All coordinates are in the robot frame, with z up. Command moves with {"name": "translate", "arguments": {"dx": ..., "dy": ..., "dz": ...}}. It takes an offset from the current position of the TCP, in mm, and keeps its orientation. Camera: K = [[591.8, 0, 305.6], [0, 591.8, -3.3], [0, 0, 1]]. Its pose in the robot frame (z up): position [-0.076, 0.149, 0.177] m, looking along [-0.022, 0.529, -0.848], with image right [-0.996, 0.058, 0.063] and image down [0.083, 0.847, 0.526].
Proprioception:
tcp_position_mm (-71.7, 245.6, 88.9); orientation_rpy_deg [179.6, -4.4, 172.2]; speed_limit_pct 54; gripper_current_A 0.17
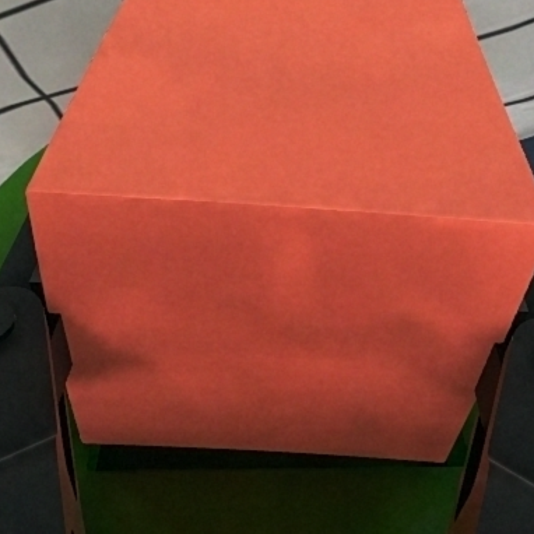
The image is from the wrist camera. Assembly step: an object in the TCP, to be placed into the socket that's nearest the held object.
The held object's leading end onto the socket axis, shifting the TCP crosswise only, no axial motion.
{"name": "translate", "arguments": {"dx": -1.4, "dy": 0.3, "dz": -0.8}}
